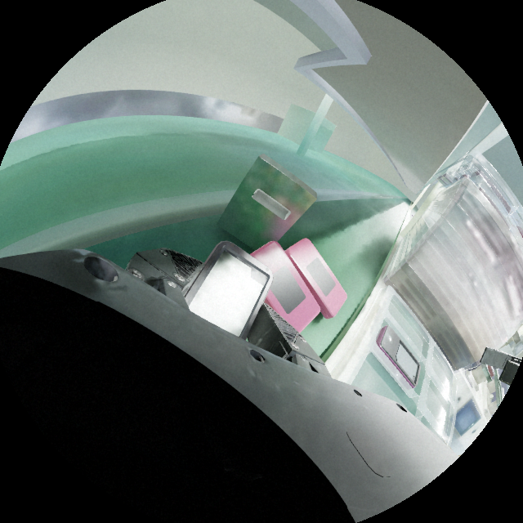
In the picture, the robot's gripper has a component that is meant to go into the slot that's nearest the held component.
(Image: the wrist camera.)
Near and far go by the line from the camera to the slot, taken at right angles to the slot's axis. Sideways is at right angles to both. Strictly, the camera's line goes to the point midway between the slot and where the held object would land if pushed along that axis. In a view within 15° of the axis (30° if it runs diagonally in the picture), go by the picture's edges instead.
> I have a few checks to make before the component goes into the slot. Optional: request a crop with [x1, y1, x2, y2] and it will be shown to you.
[150, 140, 340, 330]
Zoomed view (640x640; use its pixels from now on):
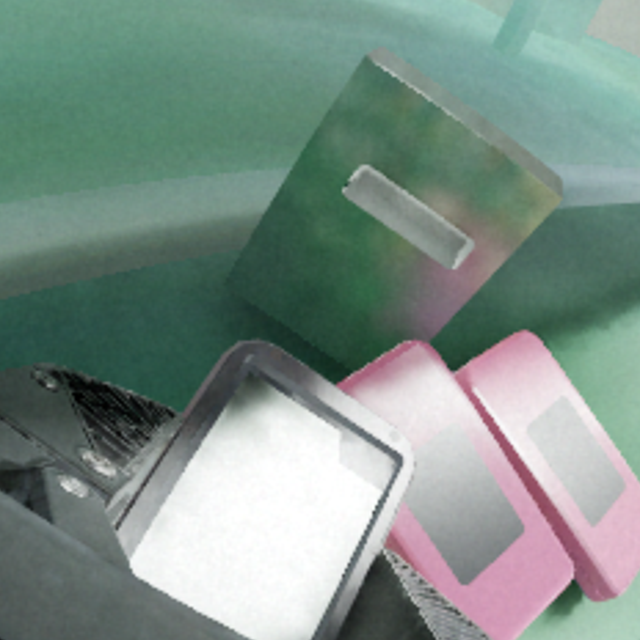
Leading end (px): (329, 394)
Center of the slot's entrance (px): (408, 217)
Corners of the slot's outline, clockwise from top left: (362, 161), (477, 243), (452, 272), (339, 193)
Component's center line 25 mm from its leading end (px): (283, 477)
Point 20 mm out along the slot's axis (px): (398, 238)
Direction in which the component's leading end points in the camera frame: [0.40, -0.77, 0.50]
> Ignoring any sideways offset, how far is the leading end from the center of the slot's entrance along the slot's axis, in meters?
Hard to tell from this far: about 0.0990 to 0.1260 m. A closer look would settle it.
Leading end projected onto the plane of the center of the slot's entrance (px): (415, 216)
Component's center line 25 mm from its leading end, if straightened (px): (297, 464)
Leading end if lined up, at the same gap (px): (319, 396)
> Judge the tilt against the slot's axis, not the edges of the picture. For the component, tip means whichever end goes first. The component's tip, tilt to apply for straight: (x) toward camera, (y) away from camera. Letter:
y
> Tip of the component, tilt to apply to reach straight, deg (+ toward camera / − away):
-18°
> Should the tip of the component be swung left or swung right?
It should be swung left.
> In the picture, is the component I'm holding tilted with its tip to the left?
No
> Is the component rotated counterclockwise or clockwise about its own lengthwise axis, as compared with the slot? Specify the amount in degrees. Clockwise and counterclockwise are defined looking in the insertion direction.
Clockwise, 1°
